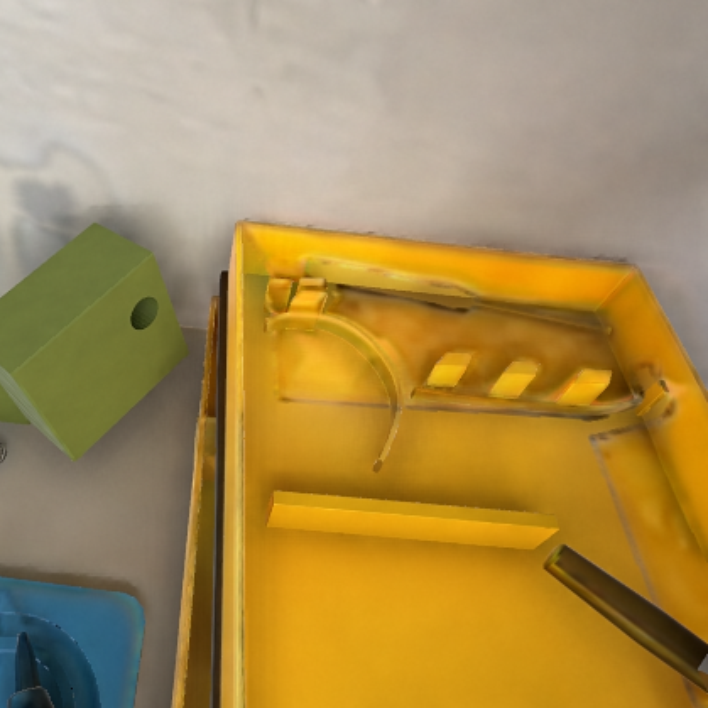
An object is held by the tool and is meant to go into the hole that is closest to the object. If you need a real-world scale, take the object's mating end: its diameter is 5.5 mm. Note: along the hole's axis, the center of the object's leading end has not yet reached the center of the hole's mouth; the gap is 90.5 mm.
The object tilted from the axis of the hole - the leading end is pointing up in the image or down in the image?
up

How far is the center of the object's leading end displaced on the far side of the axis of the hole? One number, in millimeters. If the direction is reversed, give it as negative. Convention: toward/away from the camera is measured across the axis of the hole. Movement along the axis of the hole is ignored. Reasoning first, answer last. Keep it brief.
Leading end at (551,554), hole at (144,313)
Gap along the axis ≈ 90.5 mm
Pushed straight in, it lands at (133,301)
Its miss has a component of 16.0 px closer to the camera
Scale that way ≈ 2.88 px/mm
Offset = 16.0 / 2.88 = 5.6 mm
So: -5.6

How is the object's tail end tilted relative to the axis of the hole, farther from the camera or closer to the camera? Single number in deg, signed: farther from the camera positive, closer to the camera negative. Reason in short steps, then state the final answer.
If it were straight, the object would be seen about 88° from end-on
It's seen about 100° from end-on
Its tail end leans 100 - 88 = 12° farther from the camera, so its leading end points closer to the camera
So: 12
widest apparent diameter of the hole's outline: 37 px
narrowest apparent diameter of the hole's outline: 24 px
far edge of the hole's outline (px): (154,319)
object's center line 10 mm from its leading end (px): (623,607)
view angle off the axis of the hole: 50°
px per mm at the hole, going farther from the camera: 2.8
